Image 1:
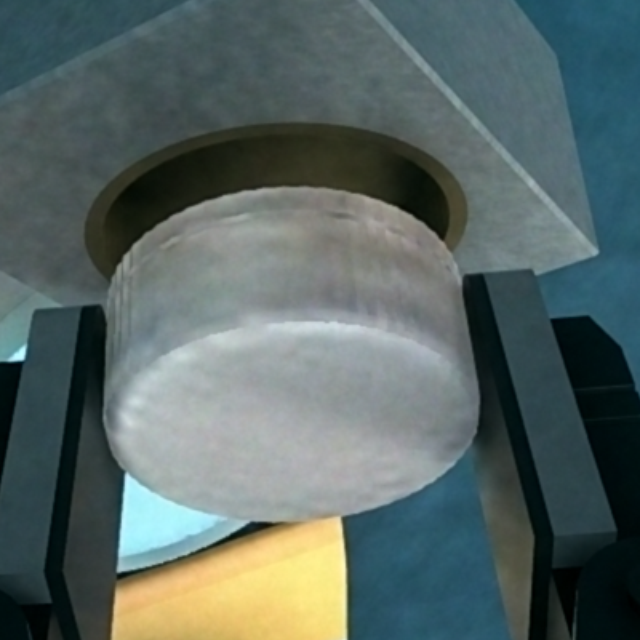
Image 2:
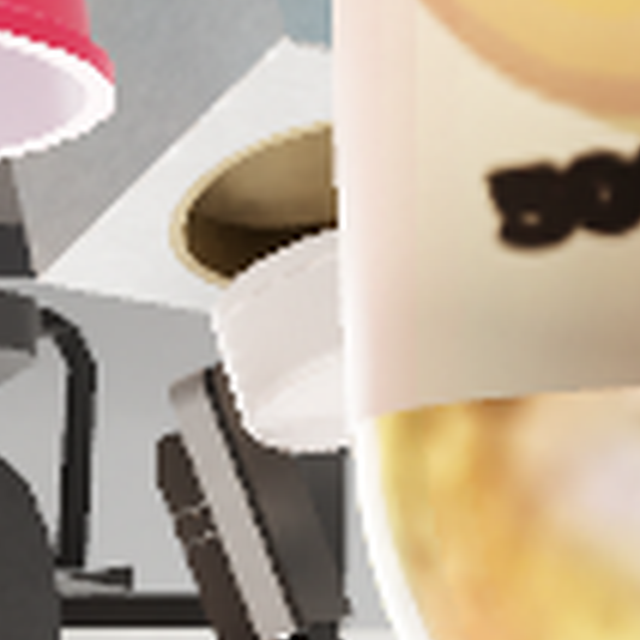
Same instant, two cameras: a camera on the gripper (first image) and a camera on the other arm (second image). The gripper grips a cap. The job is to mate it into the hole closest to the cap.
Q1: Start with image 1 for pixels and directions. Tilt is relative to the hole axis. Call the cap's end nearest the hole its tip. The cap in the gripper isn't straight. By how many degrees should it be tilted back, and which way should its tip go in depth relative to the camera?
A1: 9°, tip toward the camera

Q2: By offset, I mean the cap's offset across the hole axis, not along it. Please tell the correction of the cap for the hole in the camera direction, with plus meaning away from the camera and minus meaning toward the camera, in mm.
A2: +2.3 mm
